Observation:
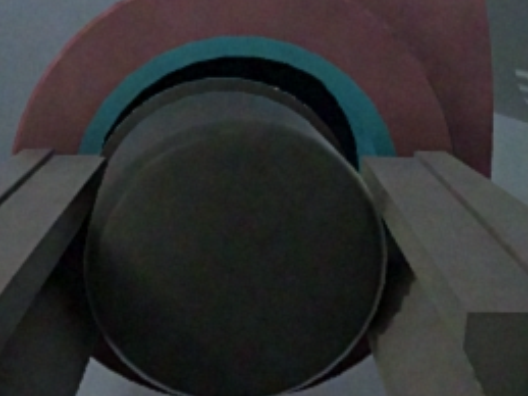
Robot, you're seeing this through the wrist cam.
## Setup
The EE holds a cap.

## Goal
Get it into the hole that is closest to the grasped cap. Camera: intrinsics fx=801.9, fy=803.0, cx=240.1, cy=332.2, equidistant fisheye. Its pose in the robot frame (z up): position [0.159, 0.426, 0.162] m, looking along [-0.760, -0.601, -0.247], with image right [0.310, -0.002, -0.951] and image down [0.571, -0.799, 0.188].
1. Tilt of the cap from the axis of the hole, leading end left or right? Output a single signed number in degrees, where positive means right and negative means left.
-1
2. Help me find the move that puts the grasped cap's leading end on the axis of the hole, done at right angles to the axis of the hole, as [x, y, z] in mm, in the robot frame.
[0.4, 0.7, -2.3]
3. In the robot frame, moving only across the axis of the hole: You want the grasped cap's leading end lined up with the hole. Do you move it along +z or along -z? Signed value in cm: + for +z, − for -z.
-0.23
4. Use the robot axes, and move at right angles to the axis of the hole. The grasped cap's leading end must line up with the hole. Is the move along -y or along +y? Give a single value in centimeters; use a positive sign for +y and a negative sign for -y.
0.07
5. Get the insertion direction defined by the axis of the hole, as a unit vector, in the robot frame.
[-0.95, -0.20, -0.22]
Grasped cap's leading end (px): (222, 210)
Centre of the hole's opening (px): (238, 203)
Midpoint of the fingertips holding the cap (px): (234, 227)
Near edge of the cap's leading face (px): (189, 81)
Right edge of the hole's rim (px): (380, 169)
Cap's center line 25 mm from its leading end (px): (238, 273)
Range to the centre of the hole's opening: 11.5 cm
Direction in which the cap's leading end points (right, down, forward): [-0.09, -0.42, 0.90]
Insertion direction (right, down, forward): [-0.08, -0.43, 0.90]
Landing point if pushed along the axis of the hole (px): (221, 208)
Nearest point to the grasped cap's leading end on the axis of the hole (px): (238, 205)
